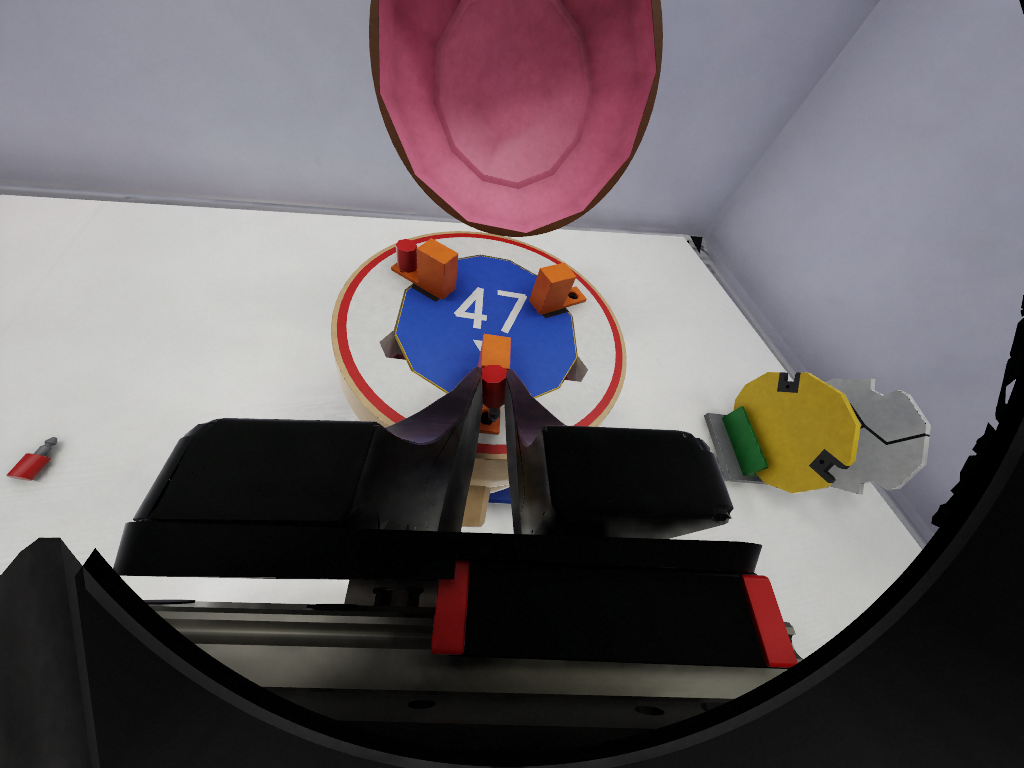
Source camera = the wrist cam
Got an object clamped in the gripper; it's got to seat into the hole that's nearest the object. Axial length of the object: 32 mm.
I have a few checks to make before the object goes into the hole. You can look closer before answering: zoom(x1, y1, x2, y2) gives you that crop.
zoom(440, 350, 540, 450)
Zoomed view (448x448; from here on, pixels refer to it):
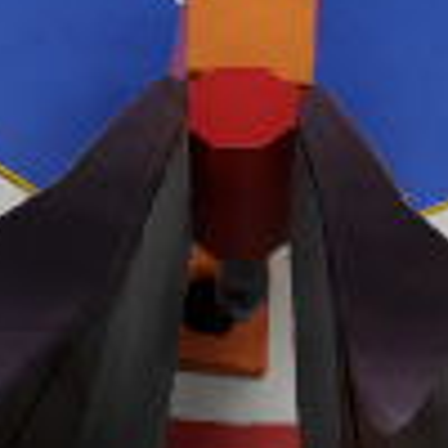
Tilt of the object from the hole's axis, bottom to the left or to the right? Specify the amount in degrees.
right, 13°
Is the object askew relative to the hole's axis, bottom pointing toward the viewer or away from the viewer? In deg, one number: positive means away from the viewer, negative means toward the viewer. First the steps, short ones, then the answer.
Bottom at (242, 313)
30 mm back along its center line: (239, 115)
If it were straight, that would be at (292, 176)
The difference has a component of 48.6 px away from the viewer
At about 8.45 px/mm, that's 48.6 / 8.45 = 5.8 mm
Its tail end leans asin(5.8 / 30) = 11° that way, so its bottom points toward the viewer
So: -11
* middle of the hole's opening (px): (209, 301)
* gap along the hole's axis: 3.3 mm
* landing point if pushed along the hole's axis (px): (238, 325)
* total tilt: 17°
